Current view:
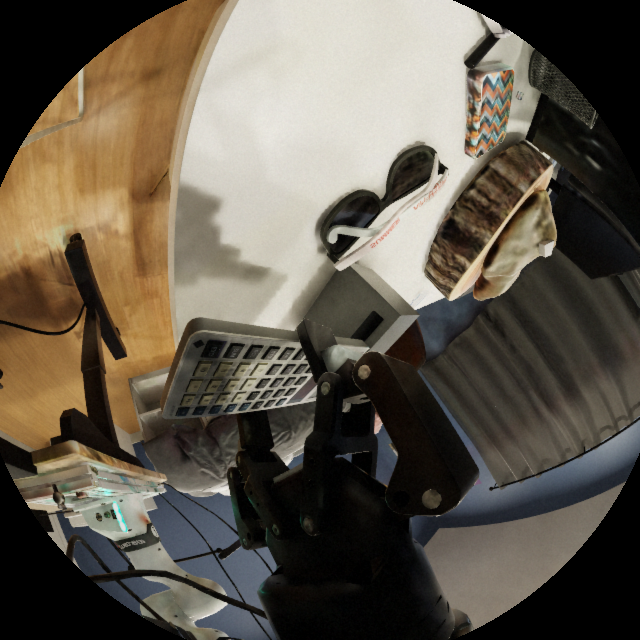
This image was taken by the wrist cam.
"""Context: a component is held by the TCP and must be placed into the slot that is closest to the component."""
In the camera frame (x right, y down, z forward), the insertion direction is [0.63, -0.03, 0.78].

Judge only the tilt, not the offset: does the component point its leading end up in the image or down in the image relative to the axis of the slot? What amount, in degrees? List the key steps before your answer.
Leading end at [338, 372]
50 mm back along its center line: [295, 375]
If it were straight, that would be at [295, 386]
The difference has a component of 10.8 px up in the image
At about 1.48 px/mm, that's 10.8 / 1.48 = 7.3 mm
Its rear end leans asin(7.3 / 50) = 8° that way, so its leading end points down in the image
Final answer: 8° down
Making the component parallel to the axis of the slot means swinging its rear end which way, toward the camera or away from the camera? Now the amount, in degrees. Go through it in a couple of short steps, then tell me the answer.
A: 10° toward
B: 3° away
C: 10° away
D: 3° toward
If it were straight, the component would be seen about 37° from end-on
It's seen about 34° from end-on
Its rear end leans 37 - 34 = 3° toward the camera, so its leading end points away from the camera
Final answer: B
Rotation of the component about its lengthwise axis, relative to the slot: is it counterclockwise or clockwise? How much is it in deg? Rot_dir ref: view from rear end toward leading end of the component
1° counterclockwise
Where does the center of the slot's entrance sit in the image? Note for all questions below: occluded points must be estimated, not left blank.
[354, 342]
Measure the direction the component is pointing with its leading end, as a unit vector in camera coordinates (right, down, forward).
[0.62, 0.13, 0.77]
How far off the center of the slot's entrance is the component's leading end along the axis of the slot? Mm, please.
29.8 mm
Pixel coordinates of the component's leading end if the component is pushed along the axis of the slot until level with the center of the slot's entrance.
[356, 365]
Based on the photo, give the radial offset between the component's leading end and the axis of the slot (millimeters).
21.5
